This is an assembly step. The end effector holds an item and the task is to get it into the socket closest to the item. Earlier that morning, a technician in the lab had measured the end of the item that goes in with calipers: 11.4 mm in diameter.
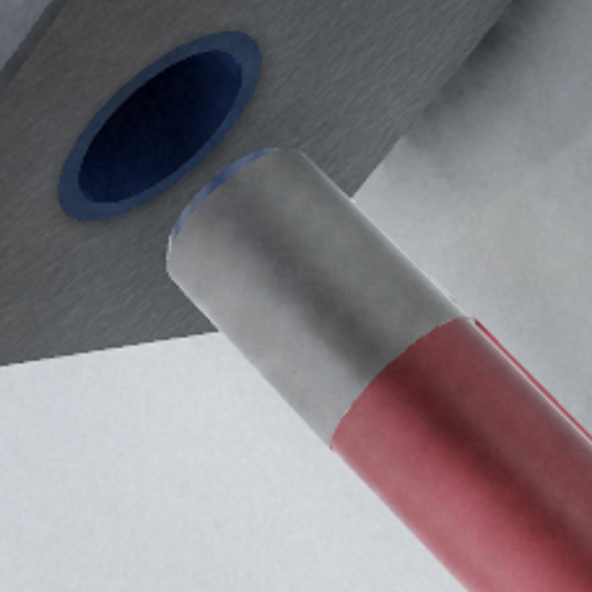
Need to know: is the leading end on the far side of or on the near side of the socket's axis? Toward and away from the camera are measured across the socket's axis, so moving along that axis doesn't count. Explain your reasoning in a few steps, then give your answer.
Leading end at (226, 204), socket at (162, 128)
Gap along the axis ≈ 5.2 mm
Pushed straight in, it lands at (172, 146)
Its miss has a component of 20.5 px to the far side
Scale that way ≈ 6.77 px/mm
Offset = 20.5 / 6.77 = 3.0 mm
Answer: far side
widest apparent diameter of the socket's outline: 208 px
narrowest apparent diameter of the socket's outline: 87 px
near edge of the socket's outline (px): (130, 94)
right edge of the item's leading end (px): (292, 142)
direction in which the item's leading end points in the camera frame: [-0.69, -0.70, 0.18]
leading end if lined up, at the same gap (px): (217, 187)
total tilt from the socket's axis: 1°
